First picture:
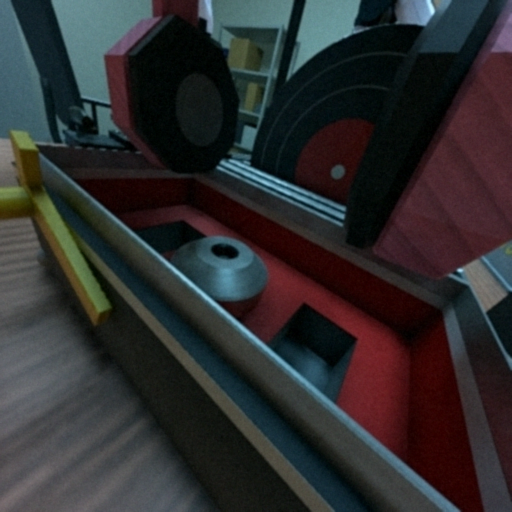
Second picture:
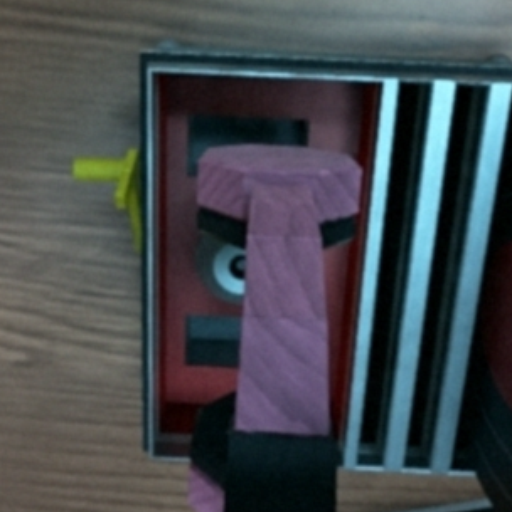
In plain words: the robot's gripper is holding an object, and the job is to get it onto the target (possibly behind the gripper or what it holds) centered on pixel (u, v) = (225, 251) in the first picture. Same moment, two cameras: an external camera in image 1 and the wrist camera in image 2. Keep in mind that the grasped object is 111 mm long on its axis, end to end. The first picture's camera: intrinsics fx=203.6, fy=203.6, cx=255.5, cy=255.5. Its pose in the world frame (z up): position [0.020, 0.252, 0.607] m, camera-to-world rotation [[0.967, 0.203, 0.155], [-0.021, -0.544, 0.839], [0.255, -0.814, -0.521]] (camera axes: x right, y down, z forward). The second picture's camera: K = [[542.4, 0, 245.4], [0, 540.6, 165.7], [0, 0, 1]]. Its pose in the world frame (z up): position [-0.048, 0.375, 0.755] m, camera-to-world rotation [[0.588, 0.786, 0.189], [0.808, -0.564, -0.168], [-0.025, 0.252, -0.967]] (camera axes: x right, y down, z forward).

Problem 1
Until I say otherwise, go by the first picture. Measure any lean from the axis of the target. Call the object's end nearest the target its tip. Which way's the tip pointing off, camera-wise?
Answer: Toward the camera.
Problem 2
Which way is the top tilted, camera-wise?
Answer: Away from the camera.
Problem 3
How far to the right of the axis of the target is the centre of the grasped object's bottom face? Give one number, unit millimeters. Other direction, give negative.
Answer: +7.2
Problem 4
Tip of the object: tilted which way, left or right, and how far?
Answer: 4° to the right
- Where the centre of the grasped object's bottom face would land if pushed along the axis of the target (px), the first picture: [245, 246]
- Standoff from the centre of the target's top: 20.9 mm
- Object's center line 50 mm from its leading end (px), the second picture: [269, 383]
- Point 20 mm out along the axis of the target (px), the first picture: [235, 200]
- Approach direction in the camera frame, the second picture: [0.03, -0.25, 0.97]
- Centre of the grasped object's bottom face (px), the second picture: [268, 300]
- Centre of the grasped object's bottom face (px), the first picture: [258, 197]
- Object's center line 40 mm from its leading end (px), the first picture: [288, 44]
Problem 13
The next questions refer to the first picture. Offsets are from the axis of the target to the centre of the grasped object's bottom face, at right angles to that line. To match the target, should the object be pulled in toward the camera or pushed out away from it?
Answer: Pulled in
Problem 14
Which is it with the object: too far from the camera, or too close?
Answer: Too far from the camera, 6.7 mm.
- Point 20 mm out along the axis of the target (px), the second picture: [240, 292]
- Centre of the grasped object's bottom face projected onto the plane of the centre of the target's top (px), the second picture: [267, 273]
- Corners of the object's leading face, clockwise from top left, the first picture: [145, 162], [187, 163], [434, 253], [441, 285]
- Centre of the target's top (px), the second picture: [242, 267]
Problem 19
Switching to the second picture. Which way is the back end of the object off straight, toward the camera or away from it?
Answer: Toward the camera, by 5°.
